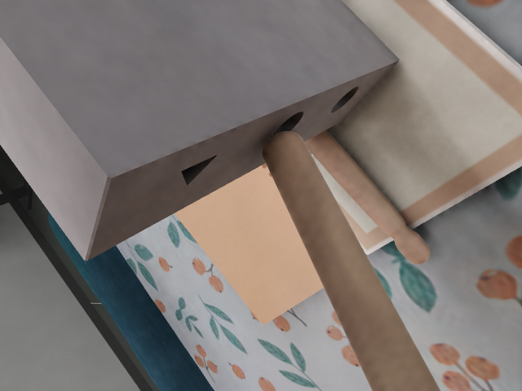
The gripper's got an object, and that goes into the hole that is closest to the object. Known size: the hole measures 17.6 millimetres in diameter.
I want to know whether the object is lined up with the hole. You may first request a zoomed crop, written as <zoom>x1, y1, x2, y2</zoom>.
<zoom>220, 80, 430, 290</zoom>
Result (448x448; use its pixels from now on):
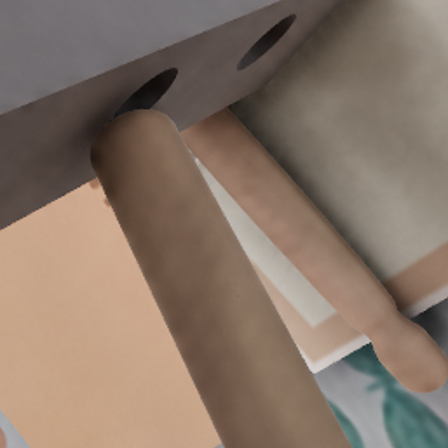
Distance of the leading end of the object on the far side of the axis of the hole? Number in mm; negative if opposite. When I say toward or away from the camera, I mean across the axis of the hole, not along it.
-5
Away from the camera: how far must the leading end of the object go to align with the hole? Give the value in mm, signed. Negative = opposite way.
+5
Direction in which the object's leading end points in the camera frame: [-0.35, -0.81, 0.47]
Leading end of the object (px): (124, 128)
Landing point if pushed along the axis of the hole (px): (115, 117)
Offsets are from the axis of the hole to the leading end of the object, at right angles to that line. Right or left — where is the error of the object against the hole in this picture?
Left
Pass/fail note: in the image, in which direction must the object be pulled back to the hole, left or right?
Right
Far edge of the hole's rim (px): (148, 110)
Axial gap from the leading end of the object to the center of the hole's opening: 3 mm
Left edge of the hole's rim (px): (106, 133)
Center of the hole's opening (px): (141, 101)
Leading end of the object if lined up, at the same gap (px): (151, 112)
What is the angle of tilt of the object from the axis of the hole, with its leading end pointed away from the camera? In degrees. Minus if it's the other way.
+22
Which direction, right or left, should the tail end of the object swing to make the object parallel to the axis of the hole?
Right
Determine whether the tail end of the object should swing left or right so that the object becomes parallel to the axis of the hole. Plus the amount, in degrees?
Right, 11°
